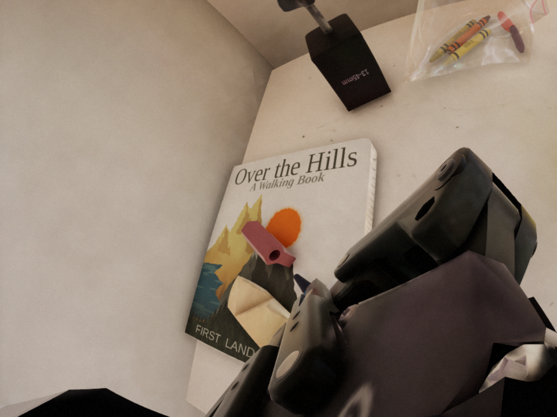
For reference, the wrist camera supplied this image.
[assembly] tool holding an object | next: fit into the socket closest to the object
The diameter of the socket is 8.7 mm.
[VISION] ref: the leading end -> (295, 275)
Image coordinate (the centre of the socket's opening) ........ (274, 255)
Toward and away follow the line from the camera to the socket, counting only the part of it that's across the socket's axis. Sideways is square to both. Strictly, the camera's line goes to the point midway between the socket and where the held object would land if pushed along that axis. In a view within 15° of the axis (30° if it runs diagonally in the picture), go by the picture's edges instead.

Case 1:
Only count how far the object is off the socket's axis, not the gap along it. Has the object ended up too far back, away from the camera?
No
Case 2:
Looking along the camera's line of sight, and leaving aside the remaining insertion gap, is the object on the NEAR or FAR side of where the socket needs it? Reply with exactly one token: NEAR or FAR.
NEAR
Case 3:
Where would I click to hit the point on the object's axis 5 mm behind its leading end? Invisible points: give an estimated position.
(300, 281)
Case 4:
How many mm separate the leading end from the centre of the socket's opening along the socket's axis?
28.6 mm
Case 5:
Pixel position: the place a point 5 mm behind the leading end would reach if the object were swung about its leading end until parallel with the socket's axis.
(300, 280)
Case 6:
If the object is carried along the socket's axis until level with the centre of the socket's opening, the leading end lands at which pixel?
(270, 248)
